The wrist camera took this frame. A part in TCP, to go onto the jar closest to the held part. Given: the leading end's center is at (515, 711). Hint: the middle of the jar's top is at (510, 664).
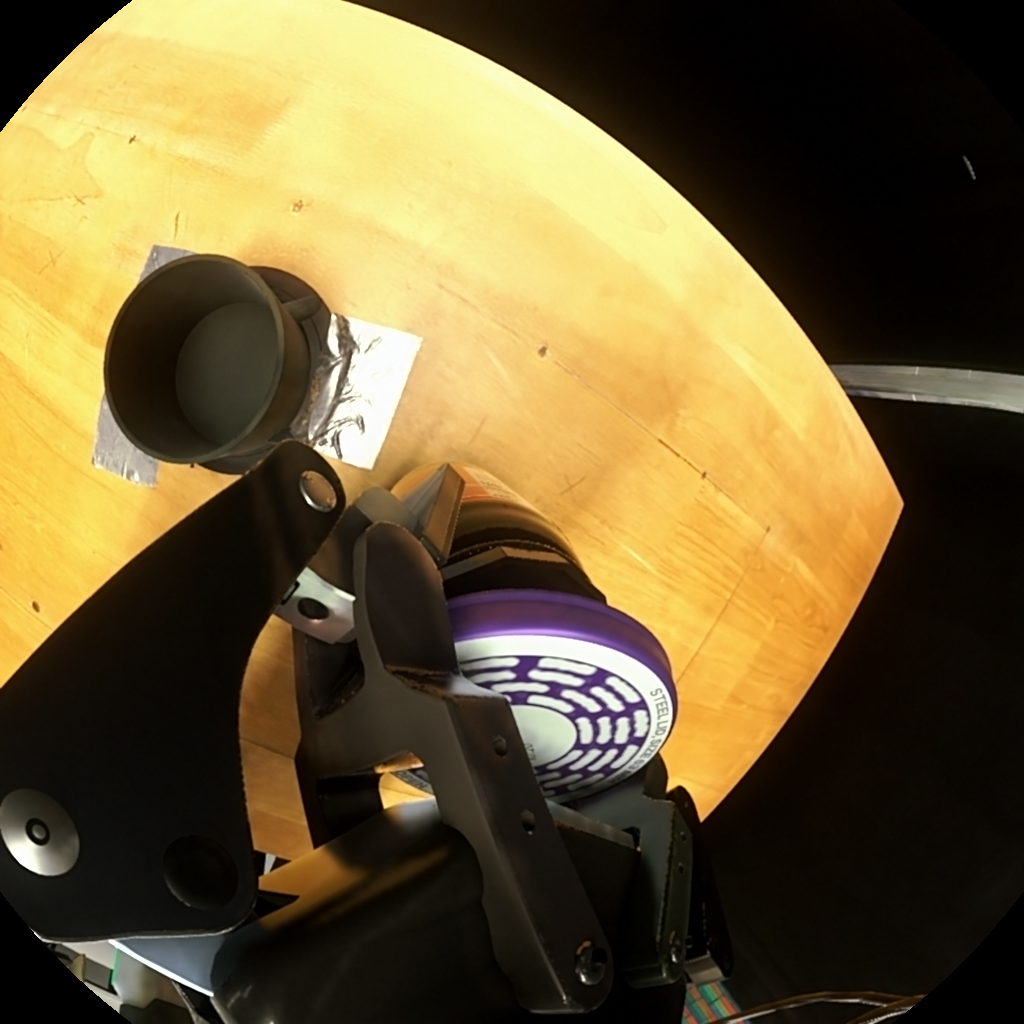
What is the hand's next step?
Swing the part's rear end 18° right and 7° toward the camera, pivoting on its leading end. Move the part 4 mm right and 5 mm away from the camera. Then guide it straight on.
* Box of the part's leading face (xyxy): [357, 586, 671, 782]
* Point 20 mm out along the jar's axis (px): (535, 711)
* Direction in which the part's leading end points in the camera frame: [-0.02, -0.46, 0.89]
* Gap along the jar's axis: 23 mm
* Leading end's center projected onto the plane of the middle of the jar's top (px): (490, 655)
